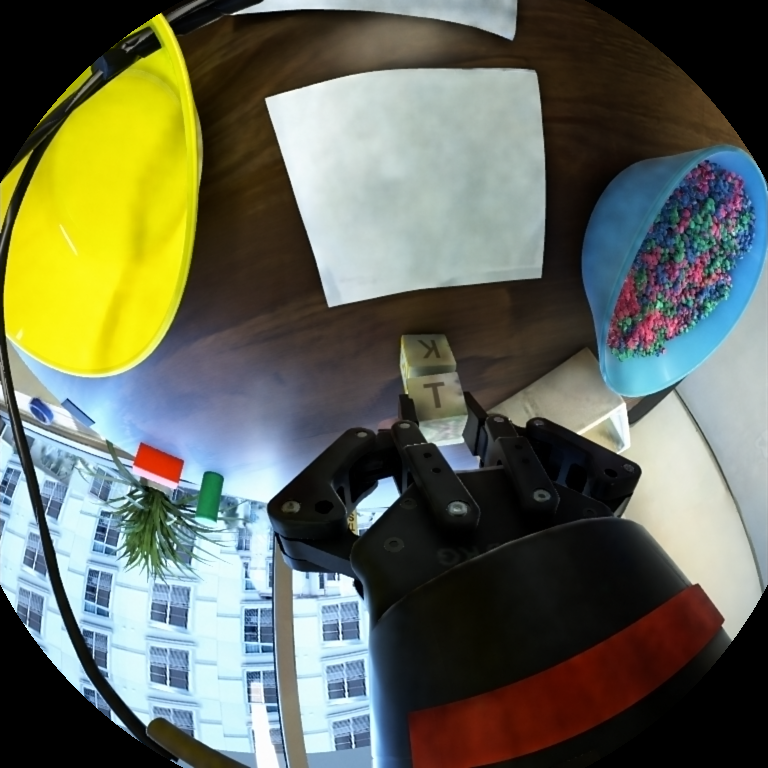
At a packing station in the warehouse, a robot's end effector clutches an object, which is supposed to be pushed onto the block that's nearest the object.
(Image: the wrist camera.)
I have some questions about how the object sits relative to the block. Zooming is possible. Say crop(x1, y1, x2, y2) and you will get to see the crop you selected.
crop(360, 330, 480, 450)
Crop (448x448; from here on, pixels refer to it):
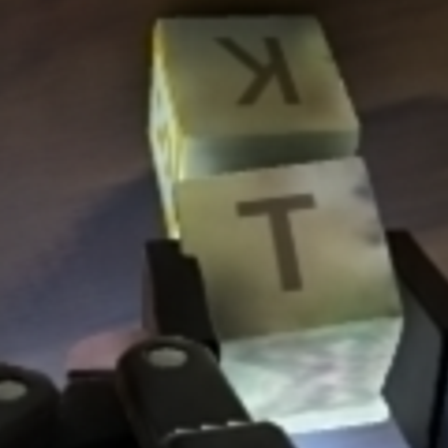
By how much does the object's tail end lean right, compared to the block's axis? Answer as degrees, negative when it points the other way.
-3
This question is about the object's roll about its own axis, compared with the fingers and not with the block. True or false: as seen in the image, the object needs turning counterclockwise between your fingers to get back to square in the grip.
False
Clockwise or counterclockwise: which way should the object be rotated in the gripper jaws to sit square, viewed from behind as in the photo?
Clockwise
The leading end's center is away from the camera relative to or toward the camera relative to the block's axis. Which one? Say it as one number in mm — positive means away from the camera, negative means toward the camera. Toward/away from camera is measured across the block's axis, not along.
1.5
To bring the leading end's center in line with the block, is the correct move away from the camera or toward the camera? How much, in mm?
toward, 1.5 mm
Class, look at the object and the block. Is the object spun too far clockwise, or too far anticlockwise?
anticlockwise
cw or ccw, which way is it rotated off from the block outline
ccw
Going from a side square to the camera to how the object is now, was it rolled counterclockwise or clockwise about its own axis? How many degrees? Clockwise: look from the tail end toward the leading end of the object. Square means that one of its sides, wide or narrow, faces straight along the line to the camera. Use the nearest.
clockwise, 6°
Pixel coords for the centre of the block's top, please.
[264, 194]
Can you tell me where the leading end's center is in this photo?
[269, 227]
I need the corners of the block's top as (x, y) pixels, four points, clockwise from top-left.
[183, 136], [365, 127], [333, 245], [170, 256]
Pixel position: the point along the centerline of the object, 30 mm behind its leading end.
[298, 384]
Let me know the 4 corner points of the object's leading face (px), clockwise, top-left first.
[170, 176], [363, 152], [355, 271], [185, 293]
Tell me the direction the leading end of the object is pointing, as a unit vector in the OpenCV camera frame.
[-0.04, -0.75, 0.66]
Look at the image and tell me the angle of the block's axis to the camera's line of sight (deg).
50°
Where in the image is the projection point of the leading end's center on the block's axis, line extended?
[271, 221]
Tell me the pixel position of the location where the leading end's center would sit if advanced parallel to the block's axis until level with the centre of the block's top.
[263, 201]
